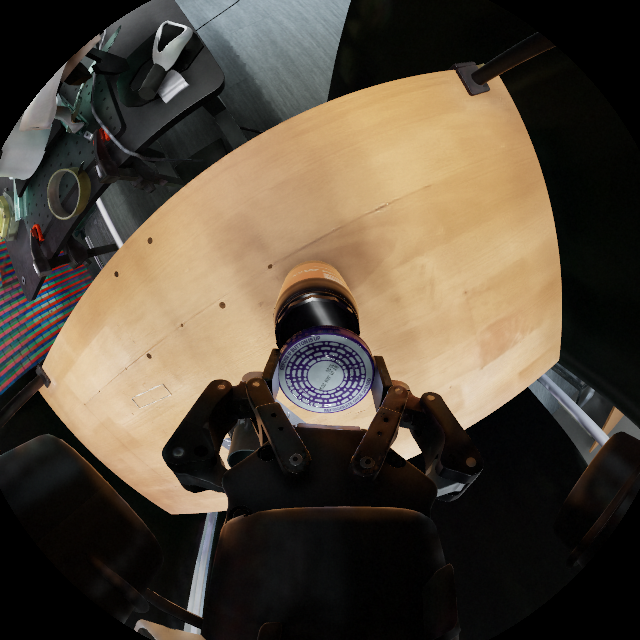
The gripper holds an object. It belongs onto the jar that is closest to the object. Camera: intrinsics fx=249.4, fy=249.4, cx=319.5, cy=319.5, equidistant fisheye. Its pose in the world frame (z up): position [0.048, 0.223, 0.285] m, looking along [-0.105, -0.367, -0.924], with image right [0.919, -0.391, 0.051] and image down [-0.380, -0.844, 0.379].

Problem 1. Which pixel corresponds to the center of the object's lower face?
(325, 369)

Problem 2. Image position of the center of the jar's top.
(318, 338)

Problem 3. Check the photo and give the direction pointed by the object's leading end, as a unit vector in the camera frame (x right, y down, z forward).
[0.01, -0.36, 0.93]

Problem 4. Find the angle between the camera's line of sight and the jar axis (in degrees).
27

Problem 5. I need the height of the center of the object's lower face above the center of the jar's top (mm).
12

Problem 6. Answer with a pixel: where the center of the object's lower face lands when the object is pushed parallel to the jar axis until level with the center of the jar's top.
(324, 360)

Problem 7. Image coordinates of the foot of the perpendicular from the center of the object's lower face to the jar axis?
(318, 346)

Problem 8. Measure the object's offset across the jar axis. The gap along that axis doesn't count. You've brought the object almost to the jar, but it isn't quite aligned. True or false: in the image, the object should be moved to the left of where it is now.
True

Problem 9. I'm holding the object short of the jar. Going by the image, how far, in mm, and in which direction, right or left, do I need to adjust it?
3 mm, left

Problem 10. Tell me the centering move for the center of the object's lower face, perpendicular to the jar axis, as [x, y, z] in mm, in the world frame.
[3.0, 18.6, 0.0]

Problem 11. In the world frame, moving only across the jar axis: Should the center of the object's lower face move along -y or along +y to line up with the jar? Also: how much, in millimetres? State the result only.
19 mm +y

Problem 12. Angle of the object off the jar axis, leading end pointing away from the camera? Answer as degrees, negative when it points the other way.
2

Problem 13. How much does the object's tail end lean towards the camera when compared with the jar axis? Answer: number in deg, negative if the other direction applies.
2

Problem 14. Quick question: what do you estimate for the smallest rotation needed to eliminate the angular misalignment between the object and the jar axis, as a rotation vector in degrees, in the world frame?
[3, 3, 0]

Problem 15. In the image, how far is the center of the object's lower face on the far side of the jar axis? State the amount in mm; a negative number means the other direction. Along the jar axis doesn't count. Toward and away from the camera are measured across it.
19

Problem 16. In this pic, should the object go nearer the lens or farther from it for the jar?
Nearer

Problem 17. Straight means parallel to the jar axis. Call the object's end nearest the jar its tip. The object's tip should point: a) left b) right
a

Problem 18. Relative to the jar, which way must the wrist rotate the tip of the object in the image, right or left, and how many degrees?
Left, 4 degrees
